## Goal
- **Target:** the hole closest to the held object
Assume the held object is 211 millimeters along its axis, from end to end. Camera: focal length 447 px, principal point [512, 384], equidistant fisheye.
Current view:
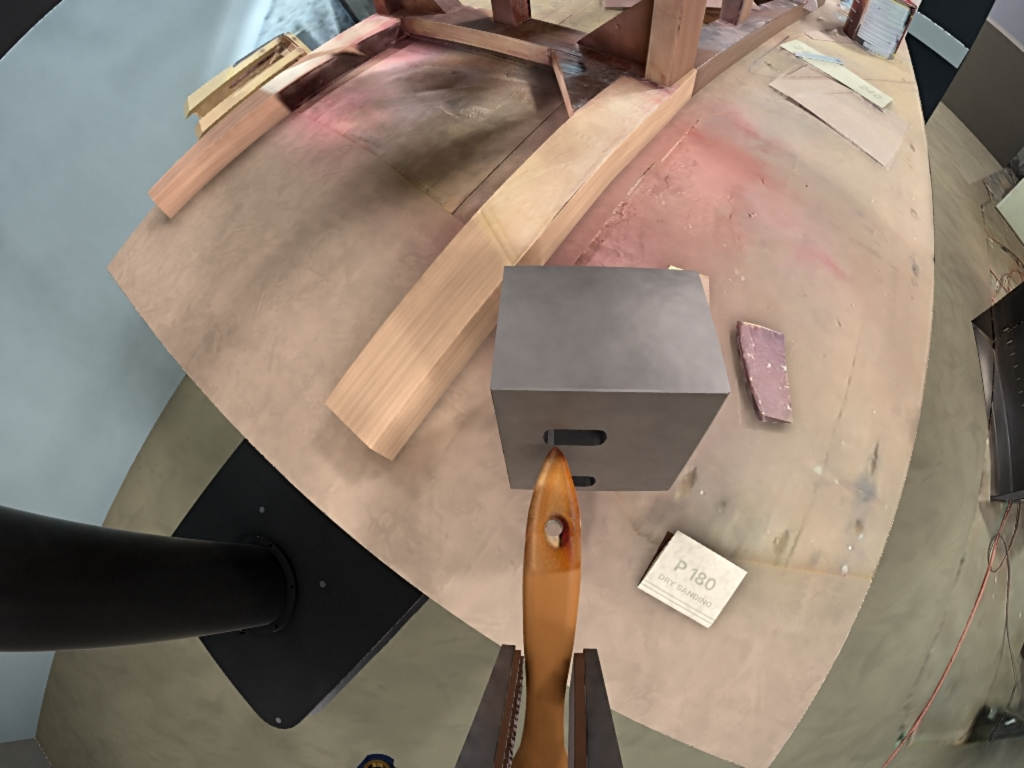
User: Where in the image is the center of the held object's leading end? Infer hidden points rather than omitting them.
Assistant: [555, 448]
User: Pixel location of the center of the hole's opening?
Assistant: [574, 437]
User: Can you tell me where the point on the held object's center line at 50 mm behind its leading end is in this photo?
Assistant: [551, 578]
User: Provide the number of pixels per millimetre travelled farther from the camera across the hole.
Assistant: 1.2
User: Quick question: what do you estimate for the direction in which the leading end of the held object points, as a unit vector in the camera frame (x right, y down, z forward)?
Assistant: [0.06, -0.87, 0.49]
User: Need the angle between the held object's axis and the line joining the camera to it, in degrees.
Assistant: 68.9 degrees
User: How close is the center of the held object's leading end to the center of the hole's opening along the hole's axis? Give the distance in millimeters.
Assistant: 1 mm
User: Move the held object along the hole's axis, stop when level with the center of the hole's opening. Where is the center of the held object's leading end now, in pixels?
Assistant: [555, 445]
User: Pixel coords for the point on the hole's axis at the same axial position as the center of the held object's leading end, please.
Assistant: [574, 440]
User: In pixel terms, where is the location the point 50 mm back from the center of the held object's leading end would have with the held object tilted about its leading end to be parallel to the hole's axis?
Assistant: [551, 577]
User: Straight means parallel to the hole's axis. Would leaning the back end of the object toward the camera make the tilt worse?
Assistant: No
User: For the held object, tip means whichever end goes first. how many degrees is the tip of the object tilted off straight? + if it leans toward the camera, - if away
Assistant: +5.0°
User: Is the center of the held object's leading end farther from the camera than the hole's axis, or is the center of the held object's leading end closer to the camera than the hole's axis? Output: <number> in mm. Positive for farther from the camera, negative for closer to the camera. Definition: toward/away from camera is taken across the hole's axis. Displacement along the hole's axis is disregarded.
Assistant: 6
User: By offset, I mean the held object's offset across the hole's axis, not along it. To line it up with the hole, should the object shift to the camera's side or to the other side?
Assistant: the camera's side
